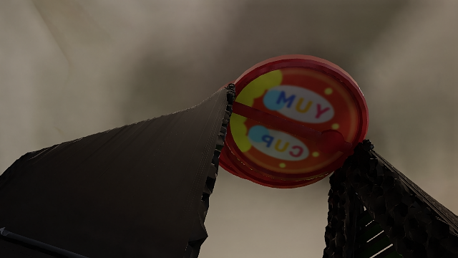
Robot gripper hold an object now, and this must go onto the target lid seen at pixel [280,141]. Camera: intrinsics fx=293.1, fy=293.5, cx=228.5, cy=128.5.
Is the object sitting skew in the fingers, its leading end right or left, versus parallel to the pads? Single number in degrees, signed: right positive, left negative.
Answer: 2

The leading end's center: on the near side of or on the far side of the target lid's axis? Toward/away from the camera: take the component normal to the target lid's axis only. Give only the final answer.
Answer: Near side

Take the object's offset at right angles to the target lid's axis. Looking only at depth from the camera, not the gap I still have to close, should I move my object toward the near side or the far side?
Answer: Toward the far side.

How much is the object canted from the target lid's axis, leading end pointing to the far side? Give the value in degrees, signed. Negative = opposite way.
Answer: -1

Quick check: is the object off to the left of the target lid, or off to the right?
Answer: It's off to the right.

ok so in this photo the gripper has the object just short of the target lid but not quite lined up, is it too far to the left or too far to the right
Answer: too far to the right

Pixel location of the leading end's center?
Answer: (291, 122)

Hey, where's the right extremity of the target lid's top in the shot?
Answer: (350, 142)

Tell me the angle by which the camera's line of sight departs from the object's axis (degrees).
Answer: 32°

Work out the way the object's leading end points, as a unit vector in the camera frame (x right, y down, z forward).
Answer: [0.16, -0.55, 0.82]

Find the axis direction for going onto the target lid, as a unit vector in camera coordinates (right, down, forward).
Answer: [0.17, -0.54, 0.83]

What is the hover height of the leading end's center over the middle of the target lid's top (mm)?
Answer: 2 mm

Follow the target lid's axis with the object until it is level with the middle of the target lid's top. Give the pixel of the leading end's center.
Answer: (291, 118)

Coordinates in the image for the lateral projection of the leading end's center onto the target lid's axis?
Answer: (280, 144)
